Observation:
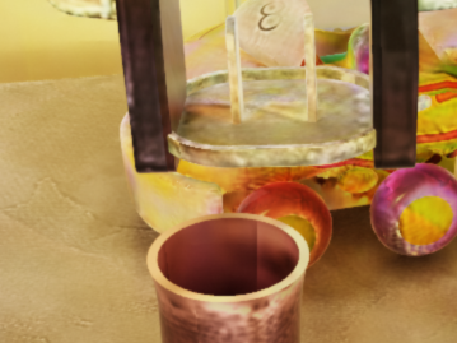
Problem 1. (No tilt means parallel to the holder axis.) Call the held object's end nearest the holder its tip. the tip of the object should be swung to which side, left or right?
left
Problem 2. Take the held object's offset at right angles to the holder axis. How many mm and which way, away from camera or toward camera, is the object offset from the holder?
2.7 mm toward the camera.
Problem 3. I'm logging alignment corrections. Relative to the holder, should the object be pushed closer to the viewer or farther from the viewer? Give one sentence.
It should be pushed farther from the viewer.
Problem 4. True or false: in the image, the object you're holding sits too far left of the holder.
False
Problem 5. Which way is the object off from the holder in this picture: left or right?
right
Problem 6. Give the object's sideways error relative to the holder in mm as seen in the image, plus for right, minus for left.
+9.0 mm
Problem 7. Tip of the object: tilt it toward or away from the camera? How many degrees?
Away, 3°
